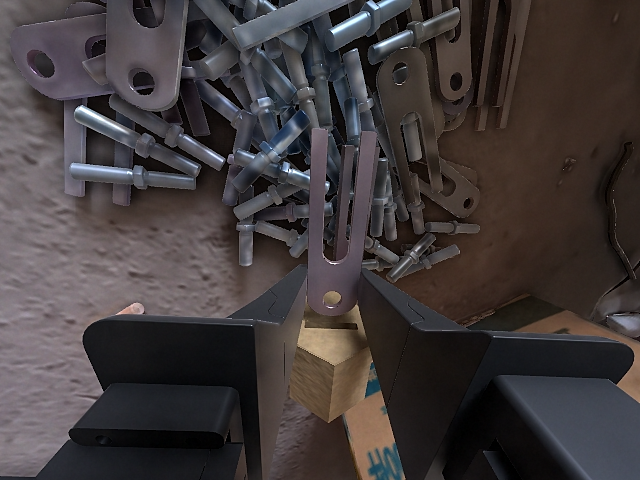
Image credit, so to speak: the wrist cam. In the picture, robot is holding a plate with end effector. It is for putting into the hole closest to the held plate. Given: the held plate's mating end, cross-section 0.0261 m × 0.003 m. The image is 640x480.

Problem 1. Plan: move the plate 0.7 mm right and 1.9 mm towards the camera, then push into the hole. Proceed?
Yes. It's already straight, so go ahead.

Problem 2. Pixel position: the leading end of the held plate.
(330,314)

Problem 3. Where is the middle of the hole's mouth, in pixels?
(331,325)

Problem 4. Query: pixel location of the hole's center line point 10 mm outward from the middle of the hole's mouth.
(332,309)

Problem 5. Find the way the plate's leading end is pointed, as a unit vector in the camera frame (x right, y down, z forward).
[-0.05, 0.95, 0.30]

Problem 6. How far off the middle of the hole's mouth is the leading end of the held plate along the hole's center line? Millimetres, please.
5.4 mm

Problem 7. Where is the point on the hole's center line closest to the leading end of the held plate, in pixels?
(332,317)

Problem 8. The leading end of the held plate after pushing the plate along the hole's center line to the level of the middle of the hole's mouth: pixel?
(330,322)
